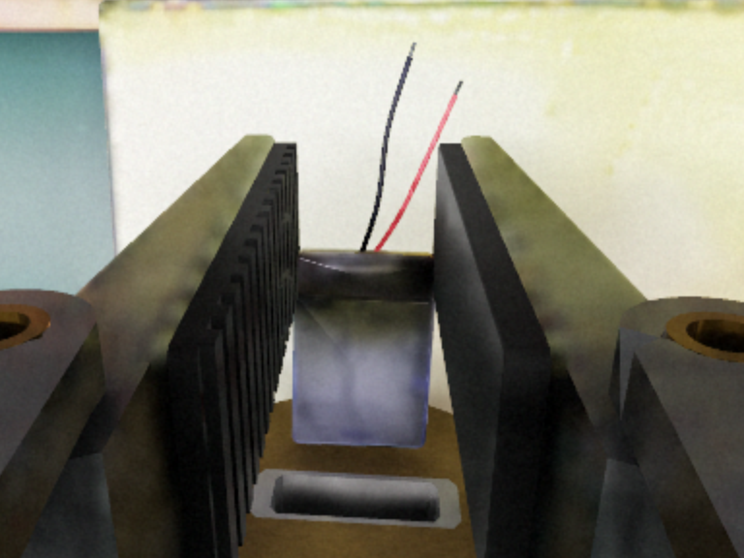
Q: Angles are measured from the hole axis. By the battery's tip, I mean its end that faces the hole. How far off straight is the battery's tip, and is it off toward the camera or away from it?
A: 9°, toward the camera
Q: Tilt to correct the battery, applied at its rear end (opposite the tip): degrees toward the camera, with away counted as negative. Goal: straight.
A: 9°
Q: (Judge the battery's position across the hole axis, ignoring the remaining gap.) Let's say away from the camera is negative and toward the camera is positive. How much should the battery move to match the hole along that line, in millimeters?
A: +11 mm
